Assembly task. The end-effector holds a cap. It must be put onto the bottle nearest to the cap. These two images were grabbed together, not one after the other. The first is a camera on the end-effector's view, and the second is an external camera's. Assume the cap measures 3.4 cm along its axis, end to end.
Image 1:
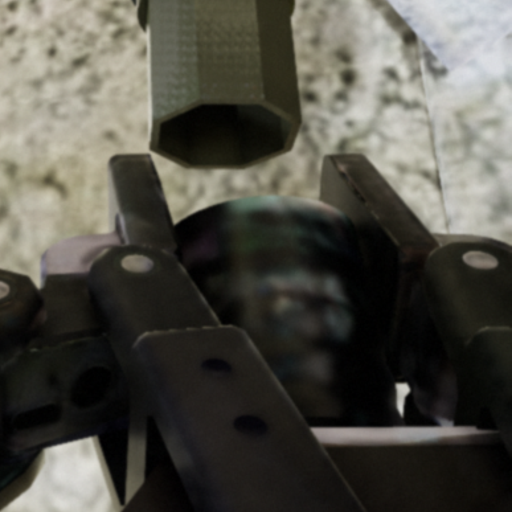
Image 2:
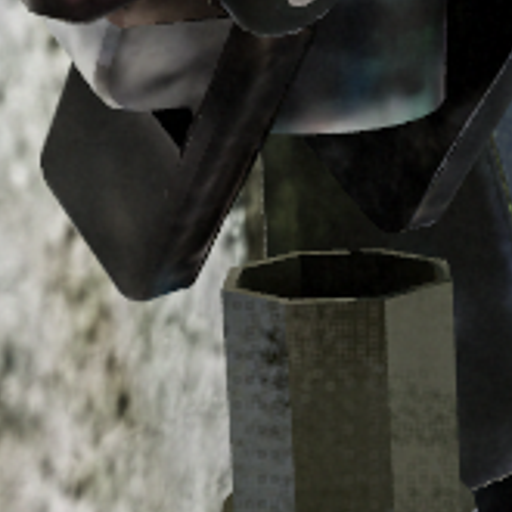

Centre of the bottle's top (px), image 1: (223, 136)
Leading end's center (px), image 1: (254, 250)
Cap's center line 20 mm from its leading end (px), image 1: (276, 369)
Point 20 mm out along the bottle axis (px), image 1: (230, 248)
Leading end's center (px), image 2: (294, 93)
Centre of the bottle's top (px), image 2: (336, 274)
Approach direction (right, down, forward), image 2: [0.06, 0.99, 0.13]
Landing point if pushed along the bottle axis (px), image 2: (303, 280)
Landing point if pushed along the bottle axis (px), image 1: (246, 139)
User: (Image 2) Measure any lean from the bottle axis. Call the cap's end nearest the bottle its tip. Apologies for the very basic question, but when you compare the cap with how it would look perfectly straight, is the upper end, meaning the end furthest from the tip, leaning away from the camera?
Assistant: No
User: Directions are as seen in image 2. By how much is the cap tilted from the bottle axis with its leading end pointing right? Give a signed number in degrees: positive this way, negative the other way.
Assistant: -3.3
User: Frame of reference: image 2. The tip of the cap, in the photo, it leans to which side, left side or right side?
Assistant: left
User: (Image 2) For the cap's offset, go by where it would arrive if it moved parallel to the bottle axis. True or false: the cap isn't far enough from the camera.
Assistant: True
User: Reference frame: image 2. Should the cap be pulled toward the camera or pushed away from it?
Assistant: pushed
